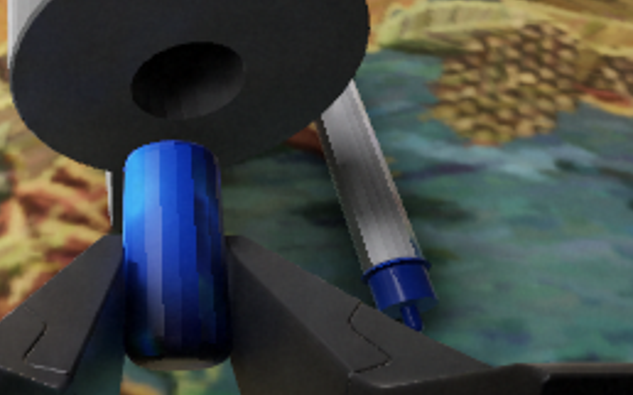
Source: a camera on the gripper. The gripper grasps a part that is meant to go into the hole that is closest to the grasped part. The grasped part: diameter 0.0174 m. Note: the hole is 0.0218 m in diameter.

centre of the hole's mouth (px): x=188, y=84
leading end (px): x=171, y=163
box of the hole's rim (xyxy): [130, 42, 246, 119]
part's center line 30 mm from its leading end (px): x=177, y=325
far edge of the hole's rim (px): x=193, y=118
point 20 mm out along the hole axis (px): x=207, y=174
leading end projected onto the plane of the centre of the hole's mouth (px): x=161, y=107
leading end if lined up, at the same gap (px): x=200, y=140

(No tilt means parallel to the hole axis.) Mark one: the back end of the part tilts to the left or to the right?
left

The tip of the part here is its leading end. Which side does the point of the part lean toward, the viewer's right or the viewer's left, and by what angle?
The viewer's right, 6.9°

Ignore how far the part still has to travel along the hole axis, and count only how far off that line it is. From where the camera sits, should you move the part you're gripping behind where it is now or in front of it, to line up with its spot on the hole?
In front

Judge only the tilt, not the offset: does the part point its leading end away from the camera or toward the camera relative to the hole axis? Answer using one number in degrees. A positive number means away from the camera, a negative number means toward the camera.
-3.3

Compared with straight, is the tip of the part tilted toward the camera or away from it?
The tip is tilted 3.3° toward the camera.
